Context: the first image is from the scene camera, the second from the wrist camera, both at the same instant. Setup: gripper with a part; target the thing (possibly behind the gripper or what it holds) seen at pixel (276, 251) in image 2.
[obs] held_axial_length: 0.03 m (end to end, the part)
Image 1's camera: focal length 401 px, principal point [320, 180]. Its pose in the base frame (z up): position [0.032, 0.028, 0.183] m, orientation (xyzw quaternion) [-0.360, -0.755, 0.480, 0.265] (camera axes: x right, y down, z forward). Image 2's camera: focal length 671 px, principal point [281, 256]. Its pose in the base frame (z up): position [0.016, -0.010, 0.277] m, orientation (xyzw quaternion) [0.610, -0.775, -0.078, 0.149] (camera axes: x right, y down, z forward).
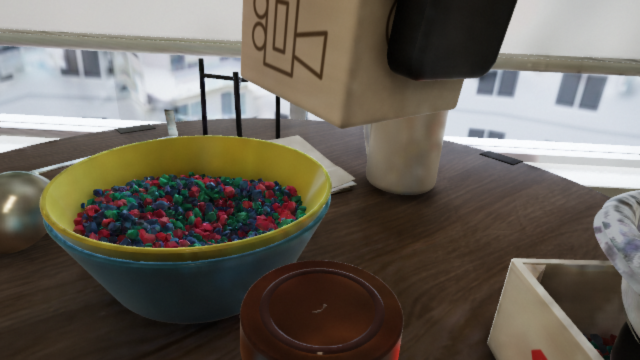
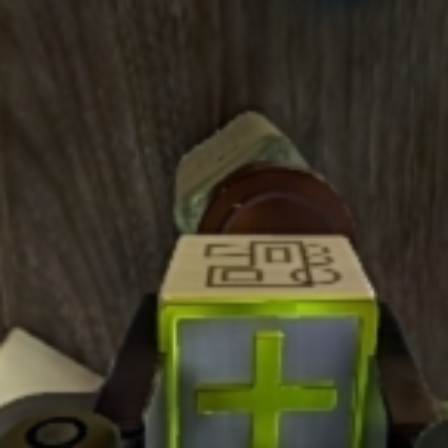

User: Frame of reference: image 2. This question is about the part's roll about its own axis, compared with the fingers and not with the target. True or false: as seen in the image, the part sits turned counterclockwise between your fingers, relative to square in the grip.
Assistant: True
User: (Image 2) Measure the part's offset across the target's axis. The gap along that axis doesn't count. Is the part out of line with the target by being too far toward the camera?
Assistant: Yes
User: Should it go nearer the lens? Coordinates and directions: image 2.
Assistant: No
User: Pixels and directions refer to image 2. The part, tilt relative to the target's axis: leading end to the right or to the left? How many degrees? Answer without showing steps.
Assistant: Right, 5°
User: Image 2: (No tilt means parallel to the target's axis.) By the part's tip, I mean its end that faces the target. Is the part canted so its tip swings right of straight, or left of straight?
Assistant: Right
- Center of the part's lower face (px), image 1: [347, 94]
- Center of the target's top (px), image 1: [322, 304]
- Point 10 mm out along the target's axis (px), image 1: [324, 274]
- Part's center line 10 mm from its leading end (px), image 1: [355, 38]
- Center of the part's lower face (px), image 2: [262, 313]
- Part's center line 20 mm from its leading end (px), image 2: [264, 366]
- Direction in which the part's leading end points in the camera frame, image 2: [-0.04, -0.31, 0.95]
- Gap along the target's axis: 60.6 mm
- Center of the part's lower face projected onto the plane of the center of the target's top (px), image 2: [236, 225]
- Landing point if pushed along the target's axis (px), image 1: [327, 340]
